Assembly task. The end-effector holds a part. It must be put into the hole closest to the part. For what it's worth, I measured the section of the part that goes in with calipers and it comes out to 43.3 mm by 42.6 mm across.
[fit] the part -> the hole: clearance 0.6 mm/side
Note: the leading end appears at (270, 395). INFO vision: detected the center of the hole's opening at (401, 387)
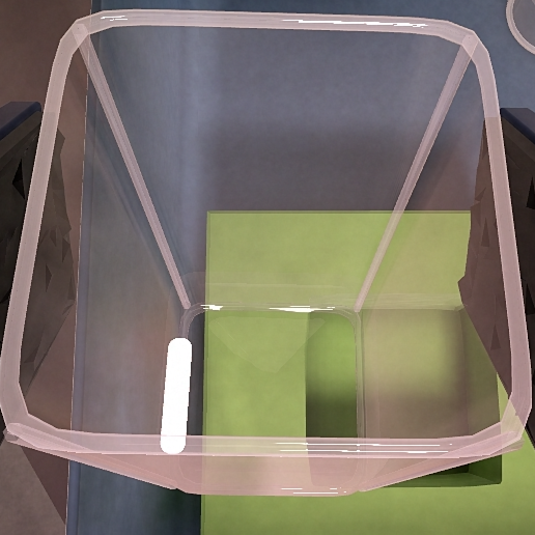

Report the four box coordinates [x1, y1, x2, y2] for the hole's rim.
[304, 292, 504, 488]

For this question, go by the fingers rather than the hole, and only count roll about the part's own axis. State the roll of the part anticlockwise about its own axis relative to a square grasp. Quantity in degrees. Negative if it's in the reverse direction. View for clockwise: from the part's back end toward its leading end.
-1

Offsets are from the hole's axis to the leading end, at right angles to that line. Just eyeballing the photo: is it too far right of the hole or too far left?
It's too far left.

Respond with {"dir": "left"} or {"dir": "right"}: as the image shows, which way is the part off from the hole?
{"dir": "left"}

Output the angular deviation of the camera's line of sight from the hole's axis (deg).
10

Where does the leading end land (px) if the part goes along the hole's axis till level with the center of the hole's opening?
(270, 395)

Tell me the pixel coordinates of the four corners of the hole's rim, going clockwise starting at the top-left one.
(304, 293), (491, 292), (504, 486), (306, 488)

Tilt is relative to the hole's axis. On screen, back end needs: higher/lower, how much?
Lower, 11°

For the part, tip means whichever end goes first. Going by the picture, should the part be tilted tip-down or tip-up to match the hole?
tip-up

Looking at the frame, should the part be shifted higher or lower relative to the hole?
Higher

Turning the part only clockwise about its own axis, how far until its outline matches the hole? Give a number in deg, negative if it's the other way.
-1

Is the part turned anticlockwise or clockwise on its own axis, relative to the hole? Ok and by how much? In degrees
1° clockwise

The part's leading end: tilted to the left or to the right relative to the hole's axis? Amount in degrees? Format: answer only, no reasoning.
0°
